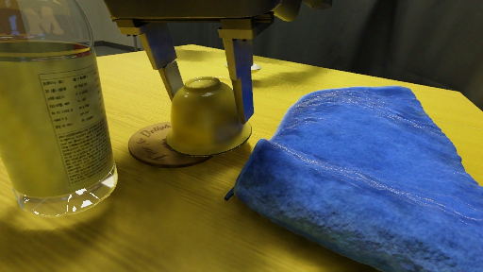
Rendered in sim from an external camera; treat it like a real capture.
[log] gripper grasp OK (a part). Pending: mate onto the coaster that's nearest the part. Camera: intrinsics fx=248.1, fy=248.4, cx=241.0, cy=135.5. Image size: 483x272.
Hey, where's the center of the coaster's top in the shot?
[176, 139]

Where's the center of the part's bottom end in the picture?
[209, 132]

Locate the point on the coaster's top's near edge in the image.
[173, 164]

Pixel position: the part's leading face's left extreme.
[166, 138]

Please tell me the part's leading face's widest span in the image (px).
86 px

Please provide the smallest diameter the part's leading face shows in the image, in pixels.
42 px

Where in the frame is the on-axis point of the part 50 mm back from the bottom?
[203, 87]

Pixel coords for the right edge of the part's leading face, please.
[251, 126]

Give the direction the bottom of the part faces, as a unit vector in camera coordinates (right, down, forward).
[0.06, 0.86, 0.51]

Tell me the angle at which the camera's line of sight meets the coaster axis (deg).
61°

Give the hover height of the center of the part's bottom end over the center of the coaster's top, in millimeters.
10 mm

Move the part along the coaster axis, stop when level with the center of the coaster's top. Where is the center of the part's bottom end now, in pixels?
[209, 140]

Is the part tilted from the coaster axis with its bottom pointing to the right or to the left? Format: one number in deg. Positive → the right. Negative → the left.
9

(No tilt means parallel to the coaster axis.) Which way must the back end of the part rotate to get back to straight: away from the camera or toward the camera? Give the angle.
Away from the camera, 2°

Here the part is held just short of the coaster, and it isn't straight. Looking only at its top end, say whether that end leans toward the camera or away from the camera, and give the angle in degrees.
Toward the camera, 2°
